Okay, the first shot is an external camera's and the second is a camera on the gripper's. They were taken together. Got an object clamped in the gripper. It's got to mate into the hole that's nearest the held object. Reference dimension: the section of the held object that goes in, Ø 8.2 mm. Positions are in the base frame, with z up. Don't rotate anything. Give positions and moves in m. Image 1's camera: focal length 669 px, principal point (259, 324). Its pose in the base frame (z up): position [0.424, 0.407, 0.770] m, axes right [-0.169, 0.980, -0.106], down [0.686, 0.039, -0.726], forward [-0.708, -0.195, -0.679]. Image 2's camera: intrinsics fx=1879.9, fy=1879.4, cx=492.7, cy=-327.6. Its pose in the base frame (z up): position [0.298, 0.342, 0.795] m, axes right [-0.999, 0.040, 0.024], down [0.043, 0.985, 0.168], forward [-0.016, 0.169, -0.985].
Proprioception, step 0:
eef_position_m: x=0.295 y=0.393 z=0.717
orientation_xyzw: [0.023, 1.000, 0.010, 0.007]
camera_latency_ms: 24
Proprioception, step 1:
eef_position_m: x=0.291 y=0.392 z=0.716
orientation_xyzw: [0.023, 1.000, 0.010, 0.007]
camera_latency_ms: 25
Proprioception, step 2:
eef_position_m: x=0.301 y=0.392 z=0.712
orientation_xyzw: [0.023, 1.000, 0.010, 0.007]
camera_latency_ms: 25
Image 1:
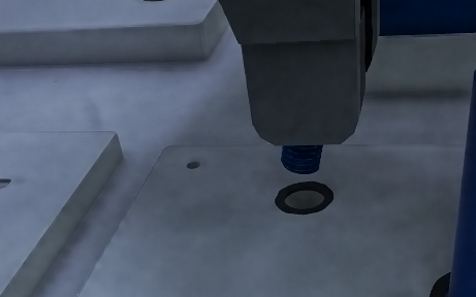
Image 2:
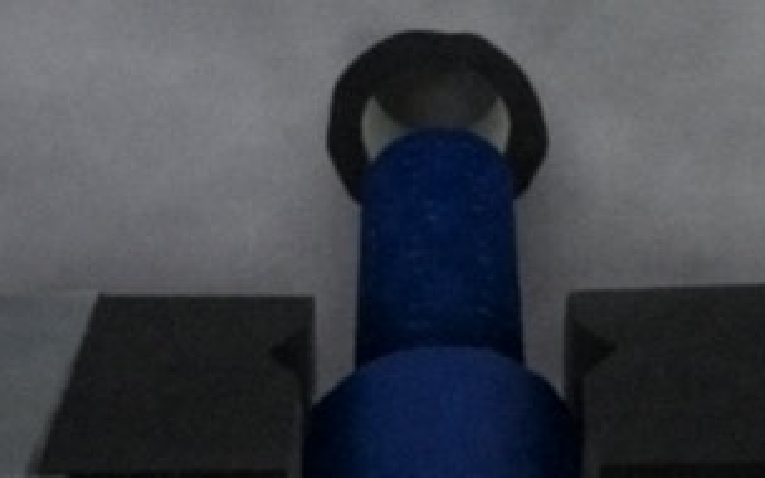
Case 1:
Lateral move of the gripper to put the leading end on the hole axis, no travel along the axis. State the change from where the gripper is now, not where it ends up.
x=0.000 y=0.000 z=0.000
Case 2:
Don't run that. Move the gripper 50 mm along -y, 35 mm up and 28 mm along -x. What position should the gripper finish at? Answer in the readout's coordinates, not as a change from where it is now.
x=0.273 y=0.342 z=0.747
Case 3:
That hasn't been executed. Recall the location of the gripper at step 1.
x=0.291 y=0.392 z=0.716
